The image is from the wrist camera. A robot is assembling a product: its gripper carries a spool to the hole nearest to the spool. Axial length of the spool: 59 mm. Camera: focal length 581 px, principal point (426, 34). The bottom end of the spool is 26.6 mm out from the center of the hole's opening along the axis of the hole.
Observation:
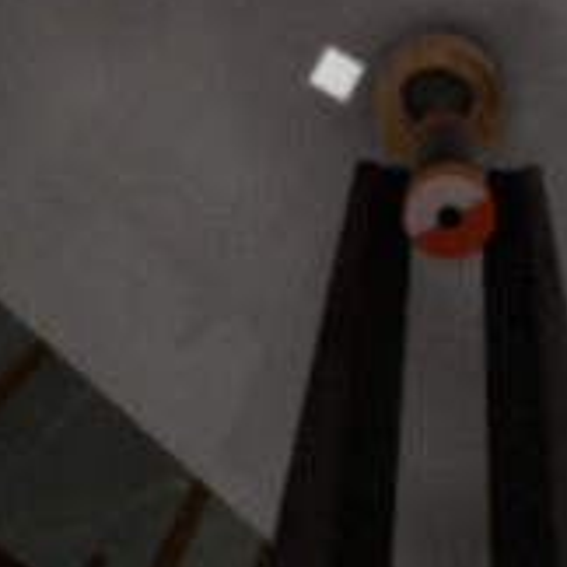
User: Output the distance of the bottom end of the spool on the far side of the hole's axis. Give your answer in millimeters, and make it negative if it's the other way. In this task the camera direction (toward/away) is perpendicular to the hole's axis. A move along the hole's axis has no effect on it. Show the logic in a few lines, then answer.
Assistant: Leading end at (443, 141), hole at (436, 107)
Gap along the axis ≈ 26.6 mm
Pushed straight in, it lands at (444, 113)
Its miss has a component of 5.7 px to the far side
Scale that way ≈ 2.86 px/mm
Offset = 5.7 / 2.86 = 2.0 mm
Answer: 2.0

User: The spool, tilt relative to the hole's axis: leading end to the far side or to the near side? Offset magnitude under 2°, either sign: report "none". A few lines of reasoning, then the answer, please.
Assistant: If it were straight, the spool would be seen about 20° from end-on
It's seen about 14° from end-on
Its back end leans 20 - 14 = 6° to the near side, so its leading end points to the far side
Answer: Far side
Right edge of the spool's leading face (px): (473, 142)
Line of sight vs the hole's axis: 17°
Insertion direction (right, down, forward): [0.04, -0.17, 0.99]
